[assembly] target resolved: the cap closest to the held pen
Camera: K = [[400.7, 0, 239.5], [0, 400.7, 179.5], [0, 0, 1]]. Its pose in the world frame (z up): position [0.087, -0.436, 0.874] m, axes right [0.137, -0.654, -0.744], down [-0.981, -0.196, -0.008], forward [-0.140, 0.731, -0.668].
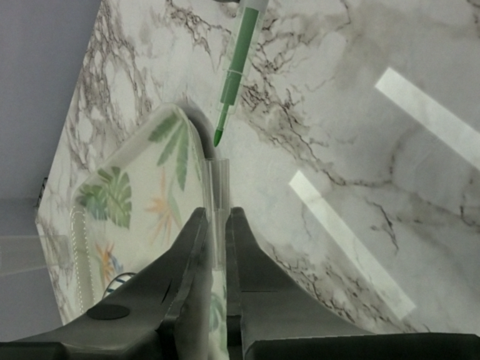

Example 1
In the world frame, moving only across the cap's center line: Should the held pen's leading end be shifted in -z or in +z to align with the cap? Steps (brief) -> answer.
Move right ≈ -0.1 mm, along [0.16, -0.60, -0.78]
Move away from the camera ≈ 1.8 mm, along [-0.02, 0.79, -0.61]
z: -0.1 × -0.78 + 1.8 × -0.61 = -1.0 mm
Answer: -z
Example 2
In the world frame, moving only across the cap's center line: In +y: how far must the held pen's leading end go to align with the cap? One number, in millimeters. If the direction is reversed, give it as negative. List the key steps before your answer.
Move right ≈ -0.1 mm, along [0.16, -0.60, -0.78]
Move away from the camera ≈ 1.8 mm, along [-0.02, 0.79, -0.61]
y: -0.1 × -0.6 + 1.8 × 0.79 = 1.5 mm
Answer: 1.5
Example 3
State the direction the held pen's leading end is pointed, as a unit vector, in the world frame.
[-0.99, 0.05, 0.13]
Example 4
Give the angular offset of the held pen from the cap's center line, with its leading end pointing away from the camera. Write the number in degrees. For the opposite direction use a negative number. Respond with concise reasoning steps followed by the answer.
If it were straight, the held pen would be seen about 87° from end-on
It's seen about 89° from end-on
Its back end leans 89 - 87 = 2° away from the camera, so its leading end points toward the camera
Answer: -2
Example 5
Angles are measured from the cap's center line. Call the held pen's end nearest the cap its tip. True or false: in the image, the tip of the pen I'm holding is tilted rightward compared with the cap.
False
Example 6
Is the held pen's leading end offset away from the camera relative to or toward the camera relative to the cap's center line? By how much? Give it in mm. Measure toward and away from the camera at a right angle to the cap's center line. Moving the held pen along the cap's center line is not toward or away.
Hard to tell from this view: somewhere between 11.0 mm toward and 8.0 mm away. A closer look or another angle would help.
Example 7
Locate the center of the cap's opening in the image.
(215, 159)
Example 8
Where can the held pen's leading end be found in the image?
(215, 147)
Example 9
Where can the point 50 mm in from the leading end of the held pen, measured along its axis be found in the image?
(252, 8)
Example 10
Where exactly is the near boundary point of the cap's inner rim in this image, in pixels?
(215, 160)
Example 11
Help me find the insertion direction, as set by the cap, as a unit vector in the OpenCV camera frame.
[0.02, 0.99, 0.14]
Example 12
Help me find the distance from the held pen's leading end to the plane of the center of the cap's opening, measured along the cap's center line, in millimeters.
4.6 mm
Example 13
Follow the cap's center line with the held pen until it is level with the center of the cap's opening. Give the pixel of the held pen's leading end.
(215, 159)
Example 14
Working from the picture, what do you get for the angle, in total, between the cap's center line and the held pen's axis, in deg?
17°
